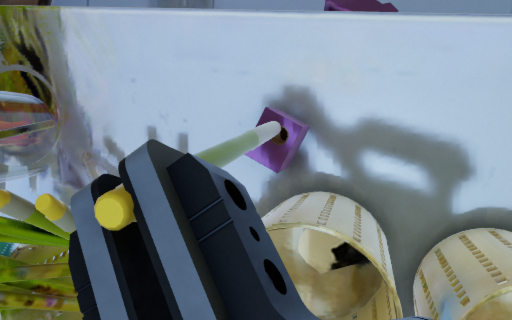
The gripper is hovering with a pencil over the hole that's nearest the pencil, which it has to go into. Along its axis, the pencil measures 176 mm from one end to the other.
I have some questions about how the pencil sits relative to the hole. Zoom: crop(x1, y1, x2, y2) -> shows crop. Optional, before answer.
crop(230, 70, 330, 170)
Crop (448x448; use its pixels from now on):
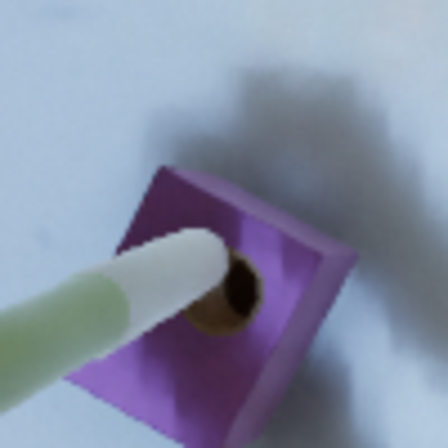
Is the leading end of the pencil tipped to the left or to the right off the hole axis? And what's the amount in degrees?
2° left
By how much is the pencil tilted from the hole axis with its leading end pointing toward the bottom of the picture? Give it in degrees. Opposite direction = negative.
-4
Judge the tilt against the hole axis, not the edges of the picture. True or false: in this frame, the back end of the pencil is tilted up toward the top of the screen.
False
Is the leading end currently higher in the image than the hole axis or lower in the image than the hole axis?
higher
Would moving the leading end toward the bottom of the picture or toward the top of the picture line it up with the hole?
down
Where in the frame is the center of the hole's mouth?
(220, 291)
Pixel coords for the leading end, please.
(198, 259)
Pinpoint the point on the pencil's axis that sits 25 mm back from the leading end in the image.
(161, 278)
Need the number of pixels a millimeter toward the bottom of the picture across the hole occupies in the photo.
8.5
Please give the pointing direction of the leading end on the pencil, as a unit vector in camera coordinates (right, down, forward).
[0.19, -0.14, 0.97]
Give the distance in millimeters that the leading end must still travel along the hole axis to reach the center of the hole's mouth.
Hard to tell when looking along the axis: probably 3 to 30 mm. A look from the side would help.
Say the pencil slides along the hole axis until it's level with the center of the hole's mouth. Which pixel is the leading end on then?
(211, 258)
